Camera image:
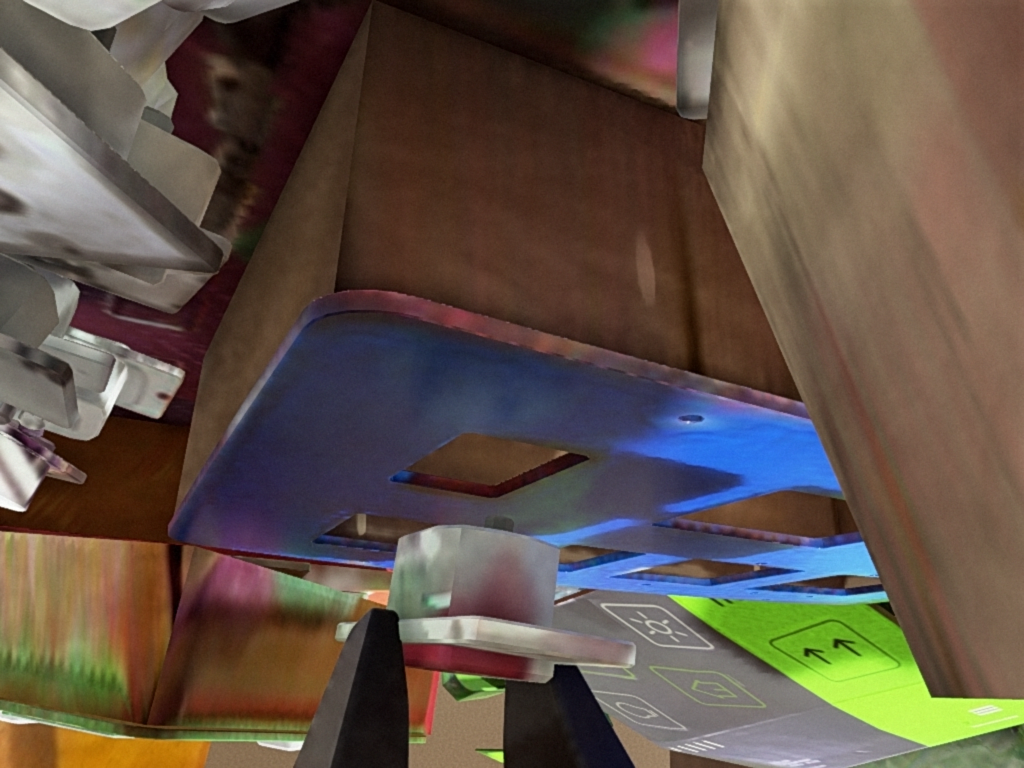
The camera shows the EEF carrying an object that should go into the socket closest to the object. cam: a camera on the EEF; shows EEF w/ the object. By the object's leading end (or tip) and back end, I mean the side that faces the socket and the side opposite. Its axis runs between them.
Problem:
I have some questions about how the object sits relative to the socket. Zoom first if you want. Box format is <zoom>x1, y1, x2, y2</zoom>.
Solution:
<zoom>350, 338, 780, 768</zoom>
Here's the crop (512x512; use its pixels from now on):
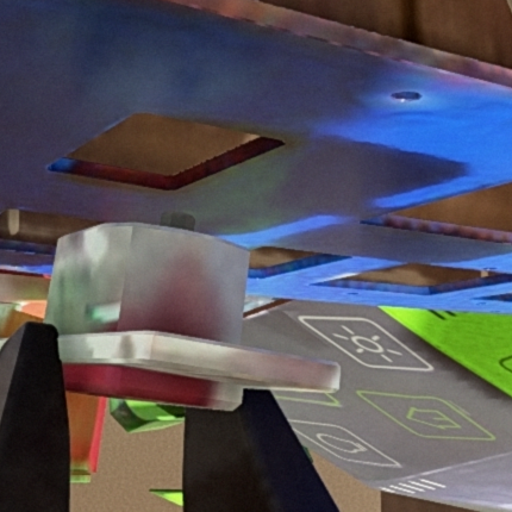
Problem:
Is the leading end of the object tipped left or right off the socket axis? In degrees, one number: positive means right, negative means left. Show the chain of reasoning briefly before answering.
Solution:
Leading end at (154, 221)
20 mm back along its center line: (132, 383)
If it were straight, that would be at (144, 384)
The difference has a component of 12.0 px left
At about 8.19 px/mm, that's 12.0 / 8.19 = 1.5 mm
Its back end leans asin(1.5 / 20) = 4° that way, so its leading end points right
Answer: +4
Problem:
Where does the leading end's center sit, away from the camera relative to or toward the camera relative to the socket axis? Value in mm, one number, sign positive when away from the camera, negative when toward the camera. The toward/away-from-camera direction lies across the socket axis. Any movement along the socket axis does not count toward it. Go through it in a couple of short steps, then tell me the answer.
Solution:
Leading end at (154, 221), socket at (157, 155)
Gap along the axis ≈ 8.3 mm
Pushed straight in, it lands at (157, 158)
Its miss has a component of 3.3 px away from the camera
Scale that way ≈ 1.92 px/mm
Offset = 3.3 / 1.92 = 1.7 mm
Answer: +1.7
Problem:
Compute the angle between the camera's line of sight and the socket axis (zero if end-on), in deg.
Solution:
75°
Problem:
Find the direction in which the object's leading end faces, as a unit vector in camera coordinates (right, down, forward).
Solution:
[0.12, -0.93, 0.36]
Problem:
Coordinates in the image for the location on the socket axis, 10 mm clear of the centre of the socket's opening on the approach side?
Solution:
(152, 231)
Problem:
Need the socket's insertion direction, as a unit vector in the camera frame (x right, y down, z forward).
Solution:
[0.05, -0.93, 0.36]
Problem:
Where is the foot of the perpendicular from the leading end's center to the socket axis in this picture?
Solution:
(153, 218)
